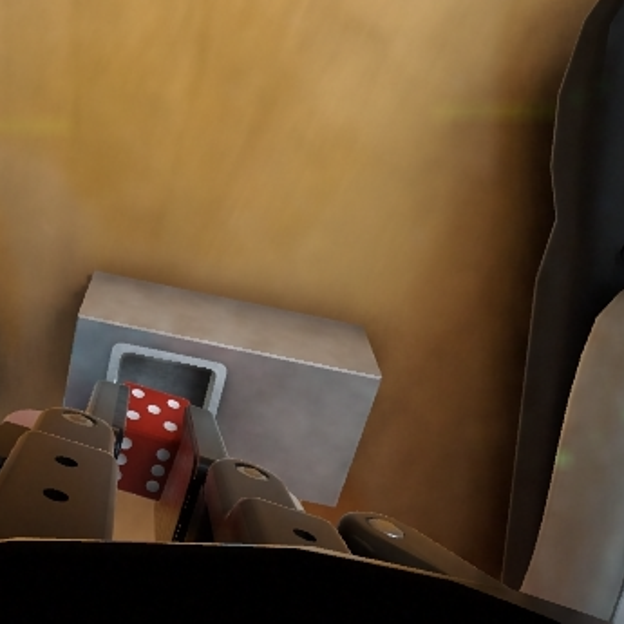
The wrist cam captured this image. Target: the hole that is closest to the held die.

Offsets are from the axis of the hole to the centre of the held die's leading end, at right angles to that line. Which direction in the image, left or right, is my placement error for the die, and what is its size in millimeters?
Left, 2 mm
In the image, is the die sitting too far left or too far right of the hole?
Left
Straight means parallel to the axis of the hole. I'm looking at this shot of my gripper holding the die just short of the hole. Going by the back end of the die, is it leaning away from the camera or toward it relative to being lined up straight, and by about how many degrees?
Toward the camera, 3.4°
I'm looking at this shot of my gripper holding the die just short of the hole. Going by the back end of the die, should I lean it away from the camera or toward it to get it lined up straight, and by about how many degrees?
Away from the camera, 3.4°
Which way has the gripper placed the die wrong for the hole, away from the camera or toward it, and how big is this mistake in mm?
Away from the camera, 2 mm.
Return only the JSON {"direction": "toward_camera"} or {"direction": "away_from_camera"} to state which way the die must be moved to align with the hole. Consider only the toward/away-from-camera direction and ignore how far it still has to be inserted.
{"direction": "toward_camera"}
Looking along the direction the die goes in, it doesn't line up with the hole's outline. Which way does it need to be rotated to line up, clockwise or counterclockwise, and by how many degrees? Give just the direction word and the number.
counterclockwise 4.8
